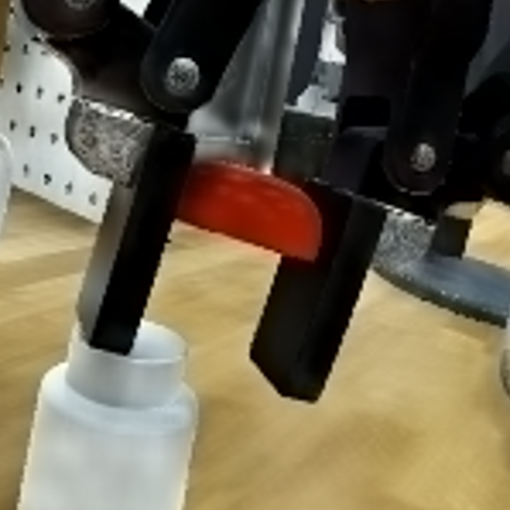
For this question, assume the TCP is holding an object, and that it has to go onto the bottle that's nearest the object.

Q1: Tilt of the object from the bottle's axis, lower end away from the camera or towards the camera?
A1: towards
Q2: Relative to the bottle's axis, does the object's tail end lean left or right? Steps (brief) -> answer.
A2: Lower end at x=233, y=236
10 mm back along its center line: x=250, y=182
If it were straight, that would be at x=245, y=181
The difference has a component of 5.8 px right
At about 5.76 px/mm, that's 5.8 / 5.76 = 1.0 mm
Its tail end leans asin(1.0 / 10) = 6° that way, so its lower end points left
Final answer: right
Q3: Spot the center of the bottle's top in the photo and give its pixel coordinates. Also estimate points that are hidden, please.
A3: x=131, y=336
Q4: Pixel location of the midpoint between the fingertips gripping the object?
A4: x=196, y=355
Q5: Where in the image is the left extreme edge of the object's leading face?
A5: x=152, y=212
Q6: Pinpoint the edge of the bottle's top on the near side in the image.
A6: x=123, y=357
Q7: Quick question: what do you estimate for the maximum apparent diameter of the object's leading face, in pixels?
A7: 170 px
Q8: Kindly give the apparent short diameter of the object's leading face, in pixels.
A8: 4 px
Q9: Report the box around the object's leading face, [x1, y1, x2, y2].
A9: [152, 212, 315, 263]
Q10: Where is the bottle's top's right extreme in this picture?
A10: x=190, y=347
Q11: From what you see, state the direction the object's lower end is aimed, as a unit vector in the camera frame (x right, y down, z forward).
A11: [-0.28, 0.94, 0.20]
